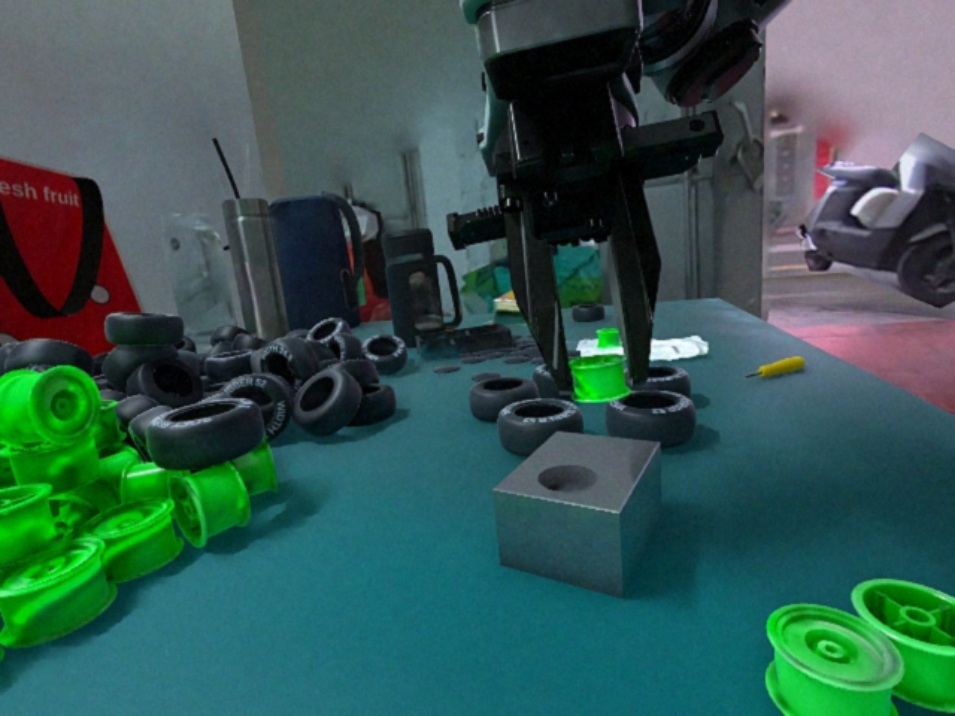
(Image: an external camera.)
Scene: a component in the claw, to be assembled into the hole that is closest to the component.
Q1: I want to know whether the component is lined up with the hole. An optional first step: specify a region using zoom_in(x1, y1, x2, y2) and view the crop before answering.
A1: zoom_in(460, 290, 700, 530)
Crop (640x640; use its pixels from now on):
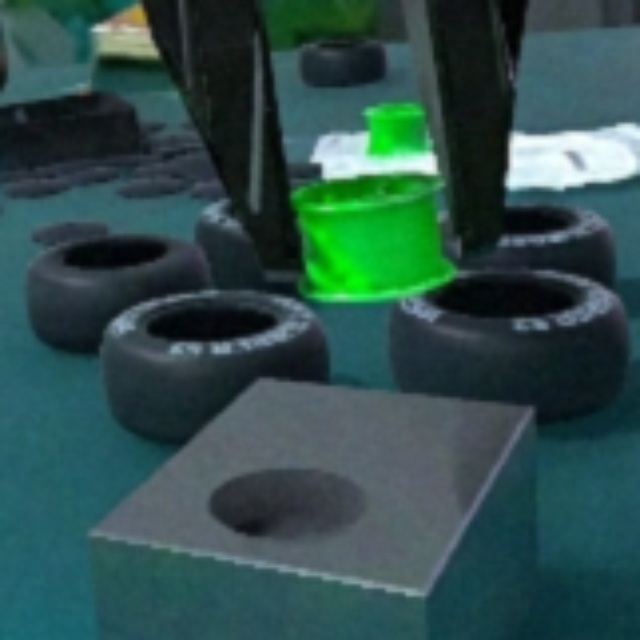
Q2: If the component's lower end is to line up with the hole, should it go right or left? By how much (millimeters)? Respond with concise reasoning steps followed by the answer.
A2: Bottom at [375, 280], hole at [287, 501]
Gap along the axis ≈ 30.9 mm
Pushed straight in, it lands at [386, 497]
Its miss has a component of 99.5 px right
Scale that way ≈ 7.46 px/mm
Offset = 99.5 / 7.46 = 13.3 mm
Answer: 13.3 mm left
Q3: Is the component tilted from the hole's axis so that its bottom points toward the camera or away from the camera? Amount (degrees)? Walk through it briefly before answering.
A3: Bottom at [375, 280]
10 mm back along its center line: [365, 206]
If it were straight, that would be at [371, 206]
The difference has a component of 0.7 px away from the camera
At about 1.84 px/mm, that's 0.7 / 1.84 = 0.4 mm
Its upper end leans asin(0.4 / 10) = 2° that way, so its bottom points toward the camera
Answer: 2° toward
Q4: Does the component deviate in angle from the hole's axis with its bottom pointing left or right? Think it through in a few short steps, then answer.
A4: Bottom at [375, 280]
10 mm back along its center line: [365, 206]
If it were straight, that would be at [371, 206]
The difference has a component of 6.0 px left
At about 7.89 px/mm, that's 6.0 / 7.89 = 0.8 mm
Its upper end leans asin(0.8 / 10) = 5° that way, so its bottom points right
Answer: Right
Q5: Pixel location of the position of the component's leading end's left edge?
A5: [297, 289]
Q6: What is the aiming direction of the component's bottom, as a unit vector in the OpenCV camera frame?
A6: [0.17, 0.97, 0.15]
